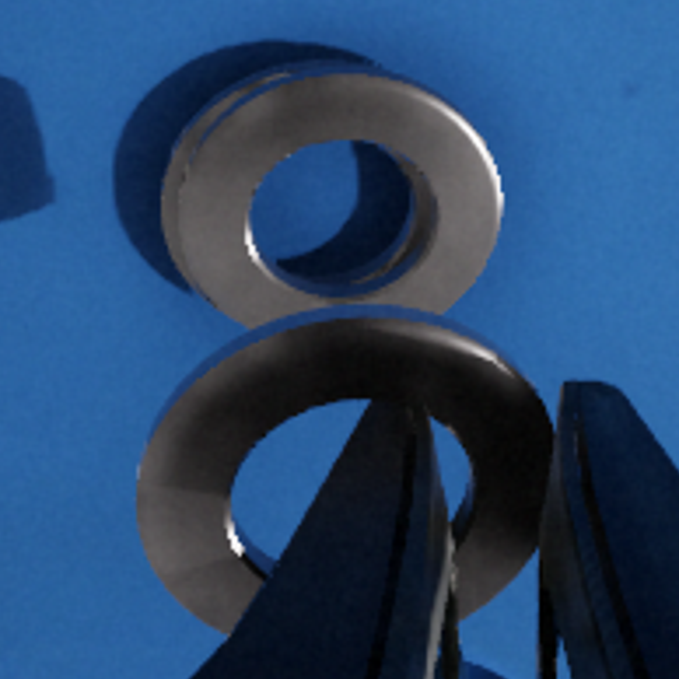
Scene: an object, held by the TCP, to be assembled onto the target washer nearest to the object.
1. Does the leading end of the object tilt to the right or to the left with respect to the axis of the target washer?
Left
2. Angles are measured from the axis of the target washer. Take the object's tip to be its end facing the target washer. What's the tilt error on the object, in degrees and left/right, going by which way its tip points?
2° left
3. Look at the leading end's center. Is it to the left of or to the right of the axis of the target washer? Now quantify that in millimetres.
2.0 mm left
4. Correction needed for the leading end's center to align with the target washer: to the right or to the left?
Right
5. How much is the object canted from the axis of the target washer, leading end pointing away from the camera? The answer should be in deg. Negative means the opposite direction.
+4
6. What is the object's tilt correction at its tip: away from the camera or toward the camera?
The tip needs 4° toward the camera.
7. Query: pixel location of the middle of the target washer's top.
[342, 223]
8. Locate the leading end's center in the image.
[350, 479]
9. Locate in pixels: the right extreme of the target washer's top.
[504, 203]
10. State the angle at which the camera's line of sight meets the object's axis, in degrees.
39
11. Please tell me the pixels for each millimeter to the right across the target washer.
10.9
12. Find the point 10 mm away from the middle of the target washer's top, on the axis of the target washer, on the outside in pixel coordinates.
[351, 285]
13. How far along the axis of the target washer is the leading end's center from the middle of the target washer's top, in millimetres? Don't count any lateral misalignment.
33.9 mm
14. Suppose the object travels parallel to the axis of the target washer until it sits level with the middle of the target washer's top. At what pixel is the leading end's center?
[321, 227]
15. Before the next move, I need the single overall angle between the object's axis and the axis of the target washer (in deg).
5
